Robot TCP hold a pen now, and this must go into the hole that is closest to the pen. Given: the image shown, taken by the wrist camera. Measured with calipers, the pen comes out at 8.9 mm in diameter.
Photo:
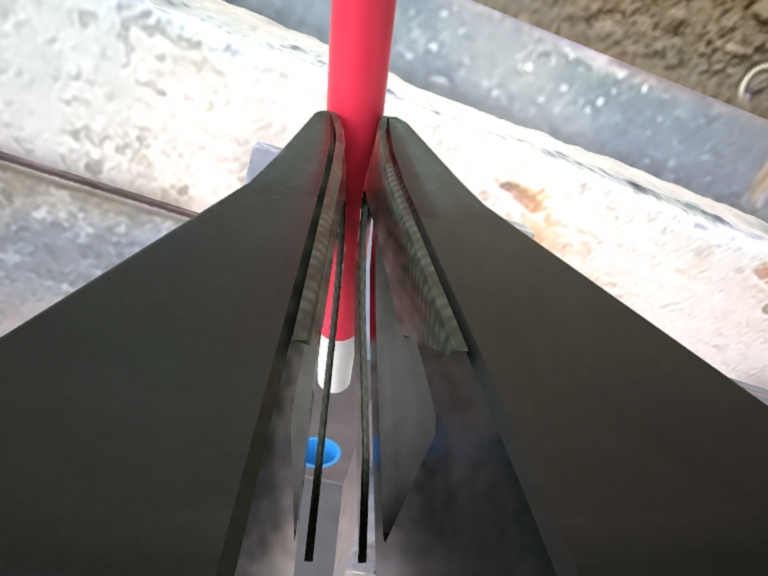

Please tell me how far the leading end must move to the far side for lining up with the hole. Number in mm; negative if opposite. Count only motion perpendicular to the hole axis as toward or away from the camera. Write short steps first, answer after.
Leading end at [333, 381], hole at [317, 451]
Gap along the axis ≈ 19.1 mm
Pushed straight in, it lands at [328, 445]
Its miss has a component of 6.7 px to the far side
Scale that way ≈ 2.58 px/mm
Offset = 6.7 / 2.58 = 2.6 mm
Answer: -2.6

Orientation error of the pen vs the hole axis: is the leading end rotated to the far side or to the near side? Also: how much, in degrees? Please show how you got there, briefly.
If it were straight, the pen would be seen about 58° from end-on
It's seen about 37° from end-on
Its back end leans 58 - 37 = 21° to the near side, so its leading end points to the far side
Answer: 21 degrees to the far side

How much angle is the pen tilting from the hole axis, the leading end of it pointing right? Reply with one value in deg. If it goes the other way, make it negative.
+1

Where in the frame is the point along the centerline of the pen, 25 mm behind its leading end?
[339, 310]

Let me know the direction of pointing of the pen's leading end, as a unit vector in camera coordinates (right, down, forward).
[-0.11, 0.72, 0.68]
